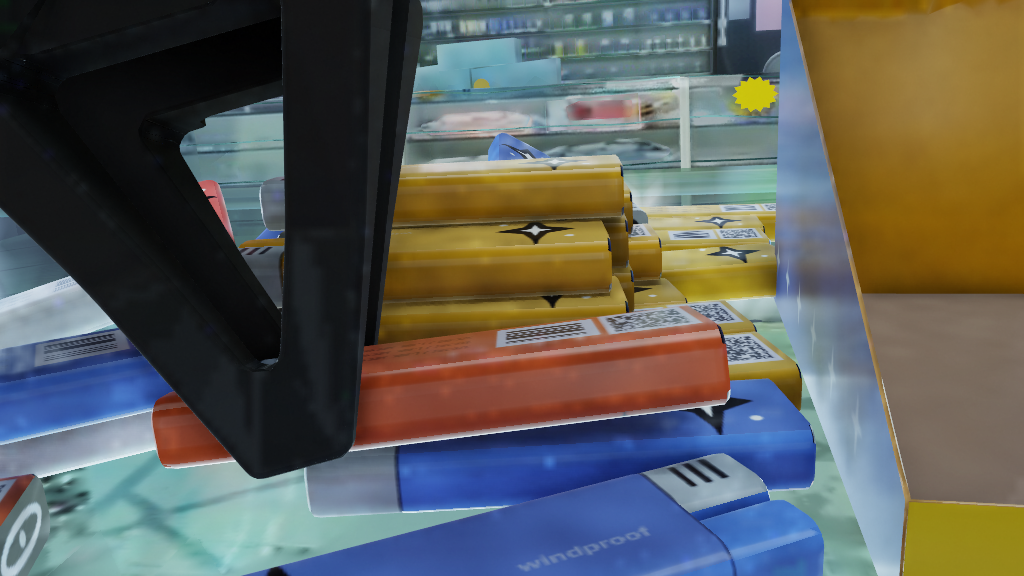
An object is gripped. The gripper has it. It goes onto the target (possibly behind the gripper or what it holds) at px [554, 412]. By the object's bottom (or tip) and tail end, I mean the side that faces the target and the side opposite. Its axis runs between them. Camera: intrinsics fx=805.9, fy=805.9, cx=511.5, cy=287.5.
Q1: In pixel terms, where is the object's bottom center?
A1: (449, 421)
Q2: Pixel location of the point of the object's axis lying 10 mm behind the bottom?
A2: (440, 358)
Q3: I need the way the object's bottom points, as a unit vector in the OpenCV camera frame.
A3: [0.13, 0.99, 0.11]
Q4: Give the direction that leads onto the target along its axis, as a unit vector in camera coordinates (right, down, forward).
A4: [0.06, 0.96, 0.26]
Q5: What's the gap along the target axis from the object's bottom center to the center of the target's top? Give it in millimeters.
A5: 5 mm
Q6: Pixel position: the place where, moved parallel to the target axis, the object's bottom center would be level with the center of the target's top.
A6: (452, 452)
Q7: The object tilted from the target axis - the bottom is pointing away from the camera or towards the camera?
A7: Towards
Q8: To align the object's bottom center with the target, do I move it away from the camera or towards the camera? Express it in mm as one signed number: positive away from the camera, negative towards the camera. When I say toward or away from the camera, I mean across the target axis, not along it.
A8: 13
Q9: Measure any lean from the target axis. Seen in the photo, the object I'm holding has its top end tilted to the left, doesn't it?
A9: Yes
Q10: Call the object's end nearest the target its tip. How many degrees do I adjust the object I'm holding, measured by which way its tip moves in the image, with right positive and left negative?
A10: -4°
